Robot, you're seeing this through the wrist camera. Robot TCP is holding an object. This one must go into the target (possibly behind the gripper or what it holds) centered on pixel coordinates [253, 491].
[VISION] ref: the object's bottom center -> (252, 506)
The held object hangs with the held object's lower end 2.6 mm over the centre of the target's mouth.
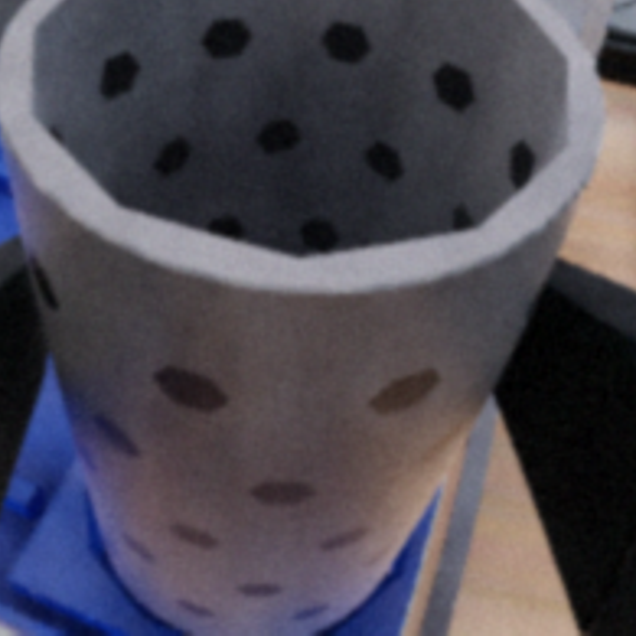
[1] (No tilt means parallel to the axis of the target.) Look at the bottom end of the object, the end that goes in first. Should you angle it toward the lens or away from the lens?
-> away

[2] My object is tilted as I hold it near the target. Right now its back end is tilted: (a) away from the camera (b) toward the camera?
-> a

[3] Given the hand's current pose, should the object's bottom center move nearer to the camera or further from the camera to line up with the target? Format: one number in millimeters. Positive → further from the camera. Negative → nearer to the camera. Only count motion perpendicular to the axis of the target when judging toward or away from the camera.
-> +4

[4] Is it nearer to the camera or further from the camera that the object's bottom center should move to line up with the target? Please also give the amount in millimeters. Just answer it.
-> Further, 4 mm
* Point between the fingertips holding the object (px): (274, 277)
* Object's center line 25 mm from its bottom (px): (259, 452)
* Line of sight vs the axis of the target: 21.6°
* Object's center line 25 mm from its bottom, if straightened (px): (257, 456)
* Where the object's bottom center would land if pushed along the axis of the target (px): (251, 510)
